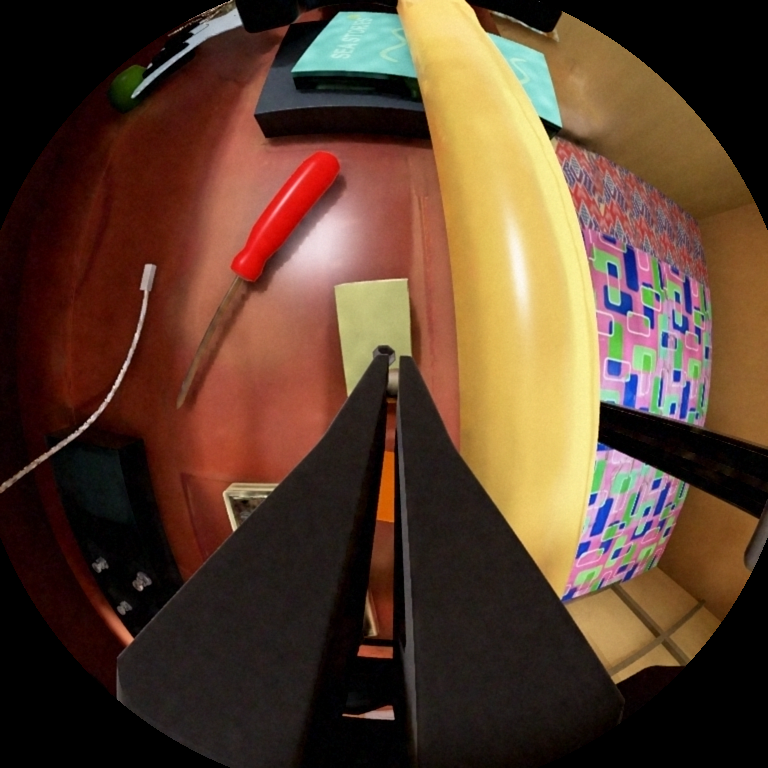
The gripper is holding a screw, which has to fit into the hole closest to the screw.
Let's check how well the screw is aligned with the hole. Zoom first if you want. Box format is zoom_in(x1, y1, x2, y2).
zoom_in(320, 320, 440, 440)
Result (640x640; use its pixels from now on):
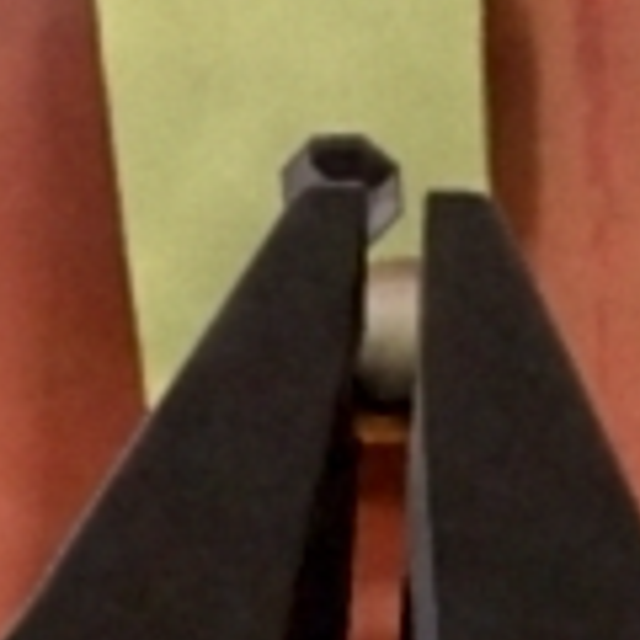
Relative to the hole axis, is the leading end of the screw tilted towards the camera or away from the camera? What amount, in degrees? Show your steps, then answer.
If it were straight, the screw would be seen about 22° from end-on
It's seen about 5° from end-on
Its tail end leans 22 - 5 = 17° towards the camera, so its leading end points away from the camera
So: away, 17°
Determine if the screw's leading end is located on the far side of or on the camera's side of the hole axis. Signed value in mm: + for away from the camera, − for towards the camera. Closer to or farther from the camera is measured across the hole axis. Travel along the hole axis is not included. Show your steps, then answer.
Leading end at [398, 311], hole at [341, 192]
Gap along the axis ≈ 29.9 mm
Pushed straight in, it lands at [417, 182]
Its miss has a component of 25.8 px towards the camera
Scale that way ≈ 10.96 px/mm
Offset = 25.8 / 10.96 = 2.4 mm
So: -2.4
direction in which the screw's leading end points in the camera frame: [0.05, -0.11, 0.99]
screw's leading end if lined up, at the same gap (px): [302, 323]
